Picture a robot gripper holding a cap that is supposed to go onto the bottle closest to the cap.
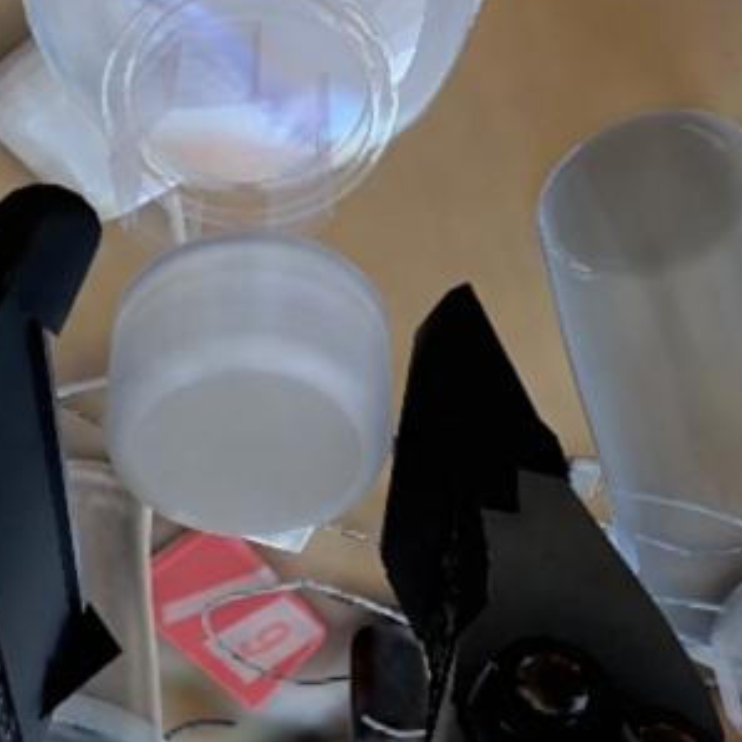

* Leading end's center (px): (249, 336)
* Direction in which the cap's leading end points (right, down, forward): [0.07, -0.72, 0.69]
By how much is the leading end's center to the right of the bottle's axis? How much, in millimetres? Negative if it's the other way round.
4
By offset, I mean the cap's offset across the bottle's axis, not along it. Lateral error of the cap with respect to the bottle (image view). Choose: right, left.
Right
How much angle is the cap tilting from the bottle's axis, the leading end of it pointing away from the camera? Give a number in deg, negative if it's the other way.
1
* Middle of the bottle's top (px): (221, 190)
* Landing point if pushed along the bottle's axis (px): (251, 295)
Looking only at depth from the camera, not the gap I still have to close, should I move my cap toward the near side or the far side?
Toward the near side.
